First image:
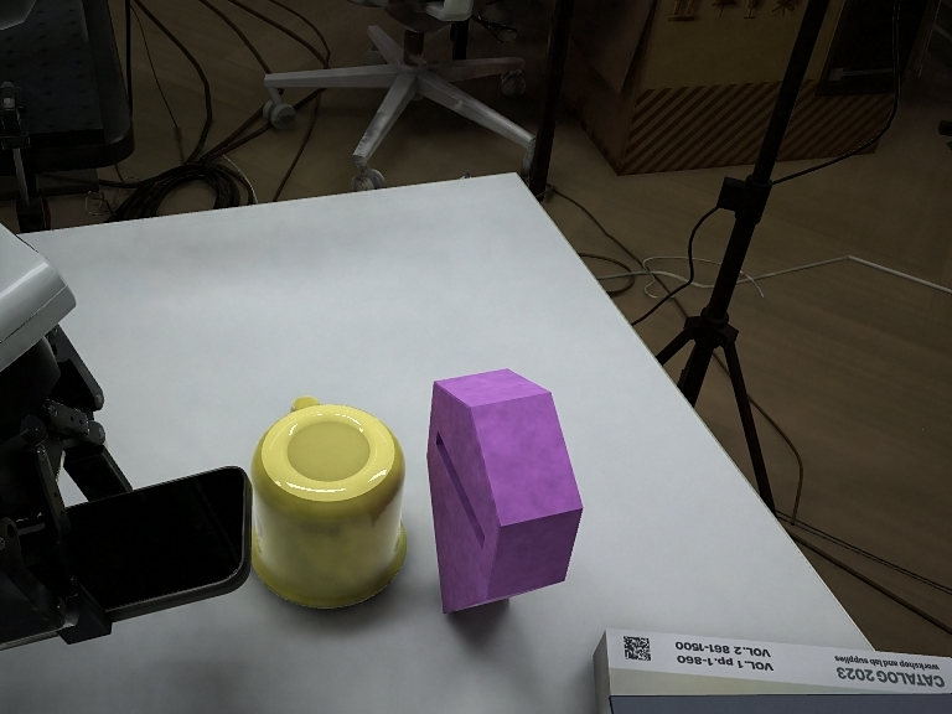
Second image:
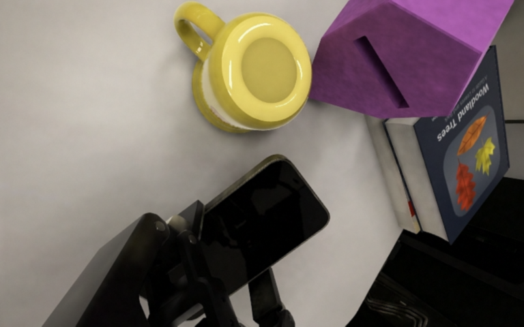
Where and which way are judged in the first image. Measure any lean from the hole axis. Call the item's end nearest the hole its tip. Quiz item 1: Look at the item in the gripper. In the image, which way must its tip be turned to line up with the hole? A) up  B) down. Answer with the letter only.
B
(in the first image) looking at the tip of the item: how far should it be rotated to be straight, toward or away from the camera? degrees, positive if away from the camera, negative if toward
+20.2°
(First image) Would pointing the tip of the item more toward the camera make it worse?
Yes
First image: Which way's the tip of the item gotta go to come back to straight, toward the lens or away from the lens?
Away
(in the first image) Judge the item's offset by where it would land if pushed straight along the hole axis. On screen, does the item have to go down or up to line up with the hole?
Down
